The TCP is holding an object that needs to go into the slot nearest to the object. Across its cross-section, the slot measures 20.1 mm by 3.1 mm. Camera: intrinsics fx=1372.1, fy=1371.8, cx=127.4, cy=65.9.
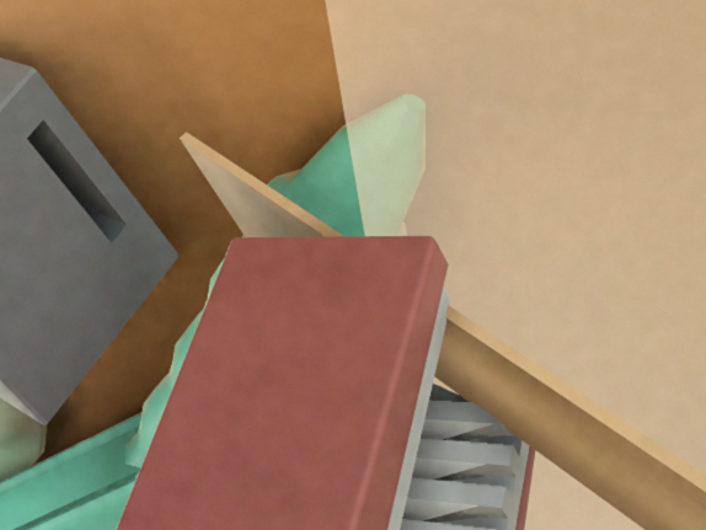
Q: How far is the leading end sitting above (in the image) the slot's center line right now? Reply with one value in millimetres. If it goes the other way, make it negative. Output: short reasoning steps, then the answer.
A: Leading end at (218, 188), slot at (78, 183)
Gap along the axis ≈ 22.7 mm
Pushed straight in, it lands at (92, 144)
Its miss has a component of 40.9 px toward the top of the picture
Scale that way ≈ 8.23 px/mm
Offset = 40.9 / 8.23 = 5.0 mm
Final answer: 5.0

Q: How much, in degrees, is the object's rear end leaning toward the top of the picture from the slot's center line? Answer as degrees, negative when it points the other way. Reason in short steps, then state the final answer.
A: Leading end at (218, 188)
50 mm back along its center line: (573, 436)
If it were straight, that would be at (631, 331)
The difference has a component of 118.0 px toward the bottom of the picture
At about 12.4 px/mm, that's 118.0 / 12.4 = 9.5 mm
Its rear end leans asin(9.5 / 50) = 11° that way, so its leading end points toward the top of the picture
Final answer: -11

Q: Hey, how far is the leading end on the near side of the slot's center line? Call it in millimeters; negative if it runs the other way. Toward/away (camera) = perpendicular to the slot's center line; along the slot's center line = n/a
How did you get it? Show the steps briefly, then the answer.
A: Leading end at (218, 188), slot at (78, 183)
Gap along the axis ≈ 22.7 mm
Pushed straight in, it lands at (92, 144)
Its miss has a component of 0.2 px to the far side
Scale that way ≈ 6.31 px/mm
Offset = 0.2 / 6.31 = 0.0 mm
Final answer: 0.0

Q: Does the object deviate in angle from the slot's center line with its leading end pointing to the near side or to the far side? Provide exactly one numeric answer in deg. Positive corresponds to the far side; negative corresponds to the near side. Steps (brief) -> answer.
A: If it were straight, the object would be seen about 45° from end-on
It's seen about 44° from end-on
Its rear end leans 45 - 44 = 1° to the near side, so its leading end points to the far side
Final answer: 1

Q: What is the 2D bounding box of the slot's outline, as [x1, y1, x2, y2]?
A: [26, 119, 126, 243]

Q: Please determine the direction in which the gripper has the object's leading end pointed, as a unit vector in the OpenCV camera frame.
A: [-0.52, -0.33, 0.79]
